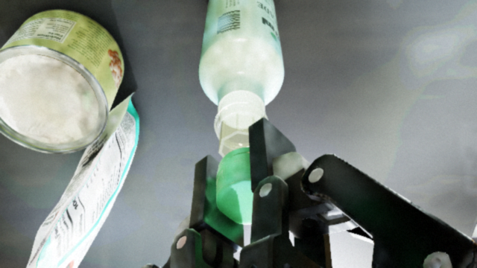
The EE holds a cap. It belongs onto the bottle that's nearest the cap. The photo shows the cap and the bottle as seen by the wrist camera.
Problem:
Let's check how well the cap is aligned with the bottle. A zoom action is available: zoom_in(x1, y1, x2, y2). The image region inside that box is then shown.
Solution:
zoom_in(160, 90, 310, 240)
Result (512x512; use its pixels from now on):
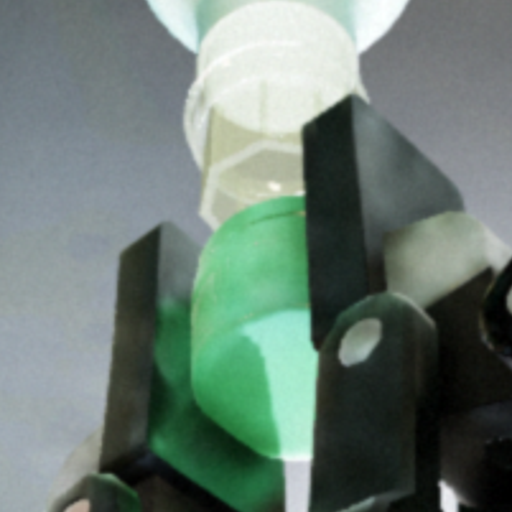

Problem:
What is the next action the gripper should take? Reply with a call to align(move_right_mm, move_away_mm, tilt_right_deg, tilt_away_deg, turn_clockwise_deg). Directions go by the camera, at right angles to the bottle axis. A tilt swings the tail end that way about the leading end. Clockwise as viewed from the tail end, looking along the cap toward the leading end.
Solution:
align(-2.9, 4.4, 0, 0, 0)

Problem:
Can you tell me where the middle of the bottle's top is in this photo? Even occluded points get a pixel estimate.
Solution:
(277,202)

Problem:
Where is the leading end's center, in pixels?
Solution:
(302,276)

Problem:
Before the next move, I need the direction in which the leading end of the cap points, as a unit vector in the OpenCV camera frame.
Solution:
[0.00, -0.60, 0.80]

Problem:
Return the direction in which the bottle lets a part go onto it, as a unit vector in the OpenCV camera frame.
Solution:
[0.00, -0.60, 0.80]

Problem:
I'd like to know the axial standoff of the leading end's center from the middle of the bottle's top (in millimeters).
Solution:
20 mm

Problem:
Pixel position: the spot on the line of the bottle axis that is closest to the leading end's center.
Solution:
(278,304)

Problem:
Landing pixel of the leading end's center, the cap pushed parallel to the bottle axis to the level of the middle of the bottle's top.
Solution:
(300,175)
